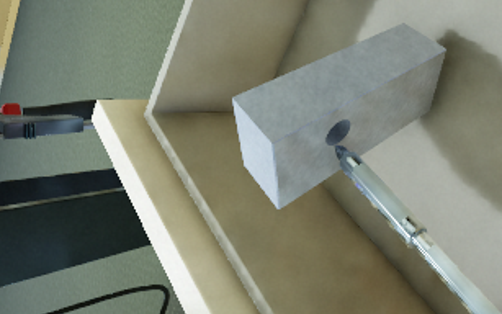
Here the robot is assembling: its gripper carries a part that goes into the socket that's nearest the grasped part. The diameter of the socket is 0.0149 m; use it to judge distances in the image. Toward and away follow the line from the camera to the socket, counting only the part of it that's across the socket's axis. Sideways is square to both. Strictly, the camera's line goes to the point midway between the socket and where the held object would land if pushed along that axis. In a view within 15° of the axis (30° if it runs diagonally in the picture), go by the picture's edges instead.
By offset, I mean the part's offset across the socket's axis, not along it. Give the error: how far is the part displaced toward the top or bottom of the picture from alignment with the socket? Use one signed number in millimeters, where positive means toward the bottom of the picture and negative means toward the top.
+5.3 mm

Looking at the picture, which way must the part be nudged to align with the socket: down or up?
Up

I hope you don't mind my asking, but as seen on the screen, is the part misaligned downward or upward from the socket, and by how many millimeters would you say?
Downward, 5.3 mm

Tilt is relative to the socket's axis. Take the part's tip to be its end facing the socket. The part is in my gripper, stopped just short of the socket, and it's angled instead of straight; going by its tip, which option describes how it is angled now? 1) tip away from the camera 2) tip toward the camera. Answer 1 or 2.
1

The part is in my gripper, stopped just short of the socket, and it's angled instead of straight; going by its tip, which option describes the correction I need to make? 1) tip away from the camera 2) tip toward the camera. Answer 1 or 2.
2
